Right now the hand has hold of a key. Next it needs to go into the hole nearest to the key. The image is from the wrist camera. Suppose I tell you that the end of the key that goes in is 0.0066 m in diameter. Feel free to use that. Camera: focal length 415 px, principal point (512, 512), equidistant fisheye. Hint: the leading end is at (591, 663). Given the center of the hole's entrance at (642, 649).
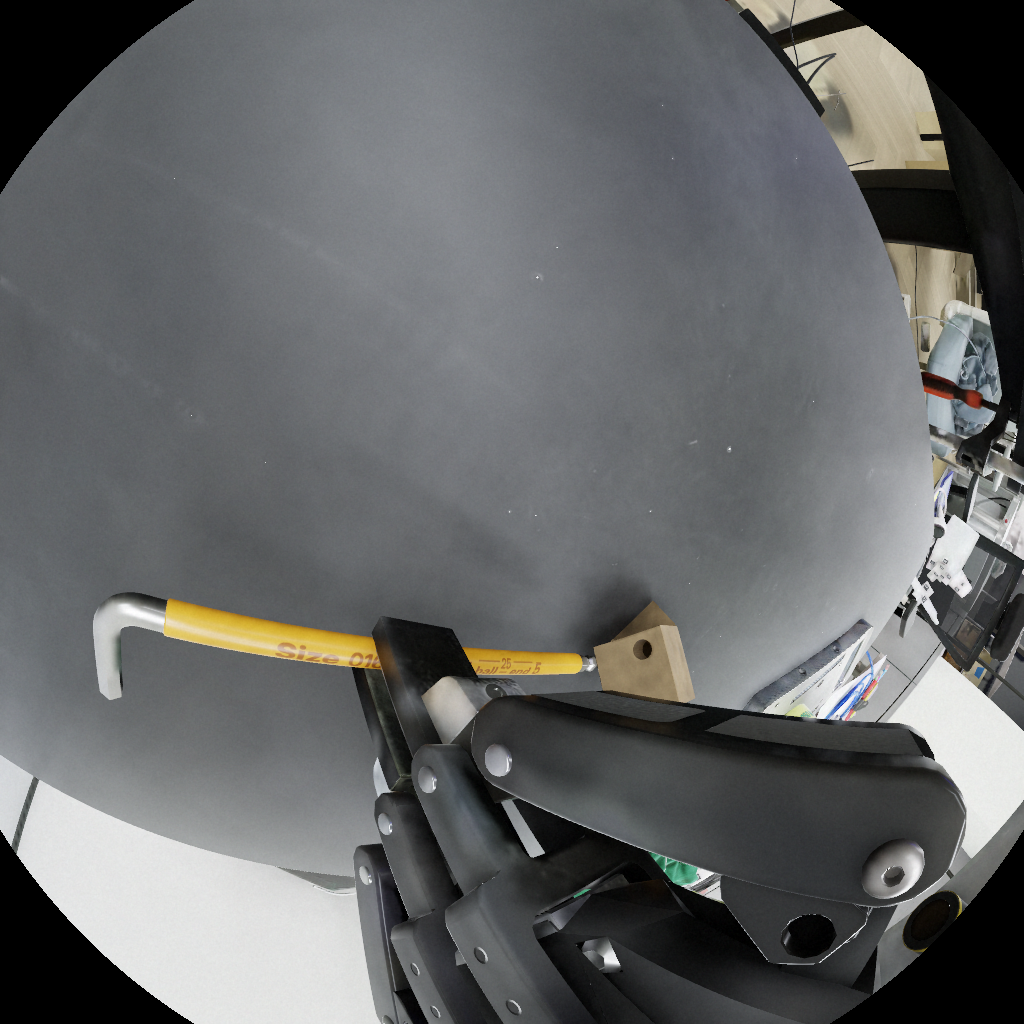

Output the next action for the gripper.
Swing the key's rear end 4.4° towards the camera, pivoting on its leading end. Shift the key 4.3 mm up in the image and 8.8 mm towards the camera. Then push it straight in.
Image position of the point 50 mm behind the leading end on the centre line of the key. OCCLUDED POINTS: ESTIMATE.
(498, 662)
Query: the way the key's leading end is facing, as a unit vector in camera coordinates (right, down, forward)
[0.70, 0.27, 0.66]
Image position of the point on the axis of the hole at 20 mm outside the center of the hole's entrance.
(623, 650)
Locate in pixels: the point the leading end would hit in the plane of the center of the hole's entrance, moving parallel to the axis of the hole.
(625, 660)
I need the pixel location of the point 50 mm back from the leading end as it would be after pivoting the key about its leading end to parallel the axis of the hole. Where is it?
(507, 667)
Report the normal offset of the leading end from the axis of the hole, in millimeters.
9.8 mm
